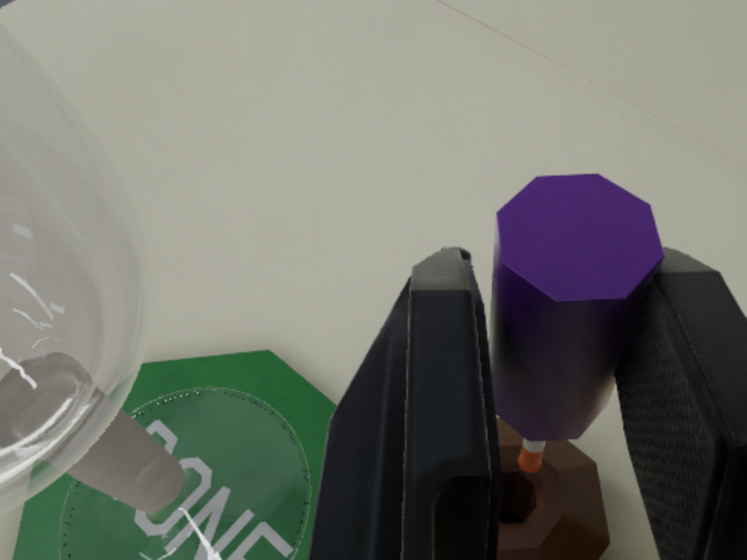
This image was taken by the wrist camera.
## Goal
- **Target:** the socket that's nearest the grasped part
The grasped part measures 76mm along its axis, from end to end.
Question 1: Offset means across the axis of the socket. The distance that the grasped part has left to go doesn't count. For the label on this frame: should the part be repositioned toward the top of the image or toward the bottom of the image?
Bottom
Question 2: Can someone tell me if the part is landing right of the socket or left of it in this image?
It's landing right of it.
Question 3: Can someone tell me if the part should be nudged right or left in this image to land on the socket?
It should be nudged left.
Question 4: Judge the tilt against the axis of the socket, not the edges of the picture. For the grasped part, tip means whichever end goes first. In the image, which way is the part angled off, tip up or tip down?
Tip down
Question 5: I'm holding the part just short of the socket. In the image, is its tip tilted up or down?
Down
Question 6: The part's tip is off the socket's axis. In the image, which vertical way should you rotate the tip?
Up
